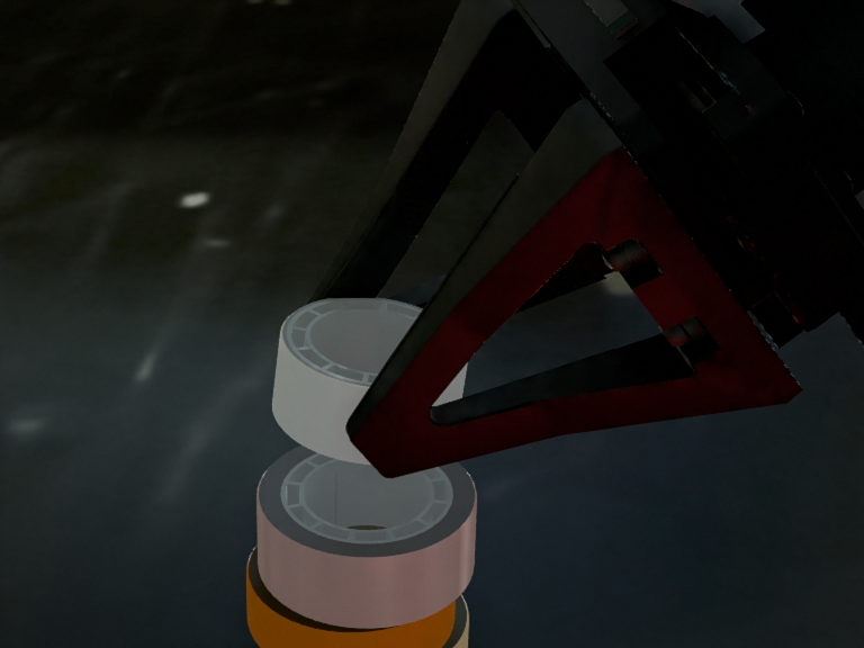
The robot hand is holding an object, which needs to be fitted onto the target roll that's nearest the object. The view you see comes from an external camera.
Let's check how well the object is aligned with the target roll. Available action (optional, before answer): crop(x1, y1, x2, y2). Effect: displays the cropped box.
crop(200, 230, 580, 610)
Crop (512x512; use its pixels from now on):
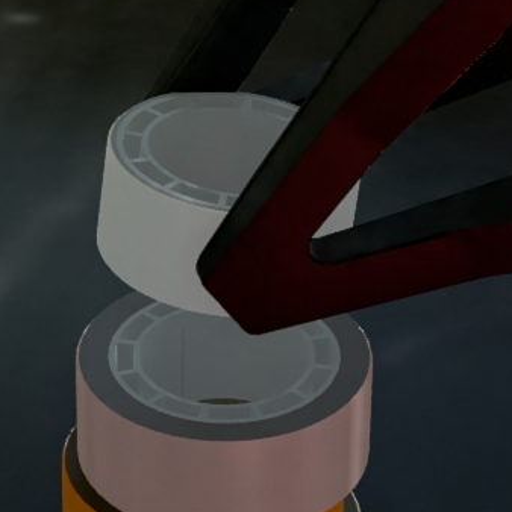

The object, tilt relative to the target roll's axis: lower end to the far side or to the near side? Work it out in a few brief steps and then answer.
If it were straight, the object would be seen about 57° from end-on
It's seen about 59° from end-on
Its top leans 59 - 57 = 2° to the far side, so its lower end points to the near side
Answer: near side

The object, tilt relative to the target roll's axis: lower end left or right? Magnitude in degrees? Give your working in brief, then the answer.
Lower end at (221, 250)
10 mm back along its center line: (229, 191)
If it were straight, that would be at (222, 192)
The difference has a component of 7.4 px right
At about 6.9 px/mm, that's 7.4 / 6.9 = 1.1 mm
Its top leans asin(1.1 / 10) = 6° that way, so its lower end points left
Answer: left, 6°

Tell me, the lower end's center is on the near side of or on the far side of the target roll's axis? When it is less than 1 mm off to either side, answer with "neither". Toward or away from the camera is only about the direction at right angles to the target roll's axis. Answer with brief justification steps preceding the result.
Lower end at (221, 250), target roll at (224, 354)
Gap along the axis ≈ 16.3 mm
Pushed straight on, it lands at (220, 342)
Its miss has a component of 12.1 px to the far side
Scale that way ≈ 3.86 px/mm
Offset = 12.1 / 3.86 = 3.1 mm
Answer: far side
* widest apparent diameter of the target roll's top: 297 px
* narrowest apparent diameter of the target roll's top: 171 px
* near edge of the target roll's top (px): (223, 443)
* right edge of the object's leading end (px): (345, 263)
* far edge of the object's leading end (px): (221, 188)
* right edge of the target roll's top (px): (373, 355)
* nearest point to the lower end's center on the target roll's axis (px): (225, 262)
